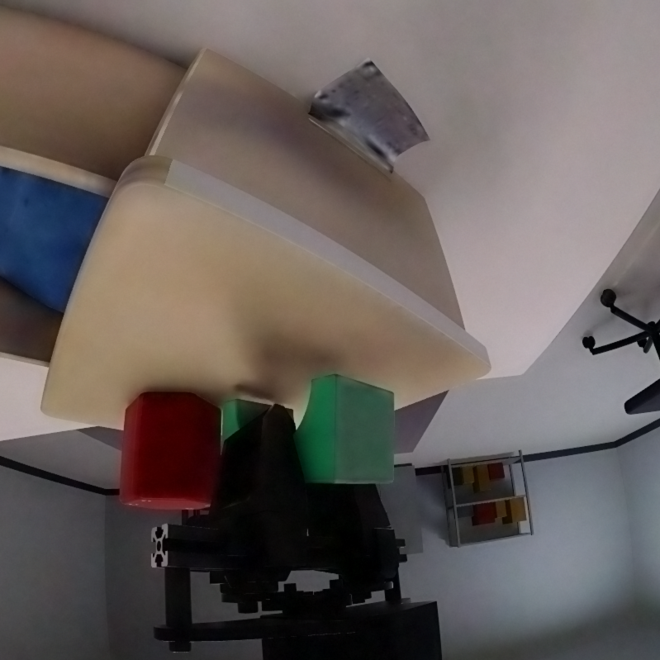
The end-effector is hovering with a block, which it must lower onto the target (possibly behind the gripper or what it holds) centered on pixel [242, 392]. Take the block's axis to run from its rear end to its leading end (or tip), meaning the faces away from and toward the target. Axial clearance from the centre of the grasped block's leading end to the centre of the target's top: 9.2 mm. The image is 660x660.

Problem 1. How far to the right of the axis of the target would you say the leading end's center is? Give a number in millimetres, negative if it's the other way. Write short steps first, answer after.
Leading end at [301, 395], target at [242, 392]
Gap along the axis ≈ 9.2 mm
Pushed straight on, it lands at [300, 372]
Its miss has a component of 58.2 px to the right
Scale that way ≈ 2.62 px/mm
Offset = 58.2 / 2.62 = 22.2 mm
Answer: 22.2
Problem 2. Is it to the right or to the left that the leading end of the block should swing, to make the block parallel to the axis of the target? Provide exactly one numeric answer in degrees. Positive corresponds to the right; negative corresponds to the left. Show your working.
Leading end at [301, 395]
20 mm back along its center line: [300, 452]
If it were straight, that would be at [304, 451]
The difference has a component of 3.6 px to the left
At about 2.93 px/mm, that's 3.6 / 2.93 = 1.2 mm
Its rear end leans asin(1.2 / 20) = 3° that way, so its leading end points to the right
Answer: -3
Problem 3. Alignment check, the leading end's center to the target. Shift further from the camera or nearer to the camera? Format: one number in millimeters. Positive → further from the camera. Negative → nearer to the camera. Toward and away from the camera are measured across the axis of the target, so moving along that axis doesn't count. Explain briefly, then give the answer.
Leading end at [301, 395], target at [242, 392]
Gap along the axis ≈ 9.2 mm
Pushed straight on, it lands at [300, 372]
Its miss has a component of 18.8 px nearer to the camera
Scale that way ≈ 1.08 px/mm
Offset = 18.8 / 1.08 = 17.4 mm
Answer: 17.4
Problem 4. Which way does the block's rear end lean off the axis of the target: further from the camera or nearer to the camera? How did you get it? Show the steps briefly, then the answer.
Leading end at [301, 395]
20 mm back along its center line: [300, 452]
If it were straight, that would be at [304, 451]
The difference has a component of 2.5 px further from the camera
At about 0.75 px/mm, that's 2.5 / 0.75 = 3.3 mm
Its rear end leans asin(3.3 / 20) = 9° that way, so its leading end points nearer to the camera
Answer: further
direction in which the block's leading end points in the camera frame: [0.02, -0.99, 0.15]
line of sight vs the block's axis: 77 degrees
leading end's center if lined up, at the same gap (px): [242, 414]
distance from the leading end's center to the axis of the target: 28.1 mm
